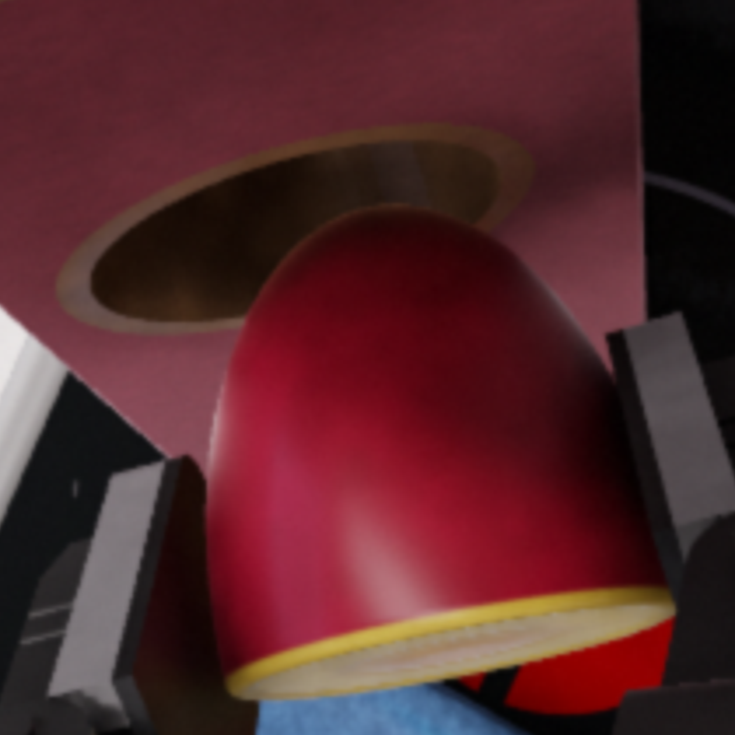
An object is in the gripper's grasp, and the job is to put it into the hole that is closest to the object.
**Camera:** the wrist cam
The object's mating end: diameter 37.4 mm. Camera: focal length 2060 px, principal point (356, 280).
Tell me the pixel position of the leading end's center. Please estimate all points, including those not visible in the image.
(370, 213)
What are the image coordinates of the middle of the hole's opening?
(298, 238)
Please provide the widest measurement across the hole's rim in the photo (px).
427
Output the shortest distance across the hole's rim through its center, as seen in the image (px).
144
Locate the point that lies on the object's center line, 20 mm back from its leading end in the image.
(412, 428)
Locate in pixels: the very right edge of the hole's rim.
(502, 178)
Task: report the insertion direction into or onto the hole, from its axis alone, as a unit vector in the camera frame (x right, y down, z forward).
[-0.27, -0.91, 0.31]
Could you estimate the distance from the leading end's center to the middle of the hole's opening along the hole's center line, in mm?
0.6
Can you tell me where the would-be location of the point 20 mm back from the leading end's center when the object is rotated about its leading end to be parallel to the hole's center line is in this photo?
(433, 422)
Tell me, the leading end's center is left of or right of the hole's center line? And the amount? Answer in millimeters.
6.9 mm right
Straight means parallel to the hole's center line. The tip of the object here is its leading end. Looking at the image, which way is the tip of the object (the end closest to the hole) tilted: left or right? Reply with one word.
right
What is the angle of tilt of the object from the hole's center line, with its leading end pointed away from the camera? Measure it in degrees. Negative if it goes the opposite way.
-1
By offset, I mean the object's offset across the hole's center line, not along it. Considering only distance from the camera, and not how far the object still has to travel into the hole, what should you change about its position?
Move it farther from the camera
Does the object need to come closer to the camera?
No.
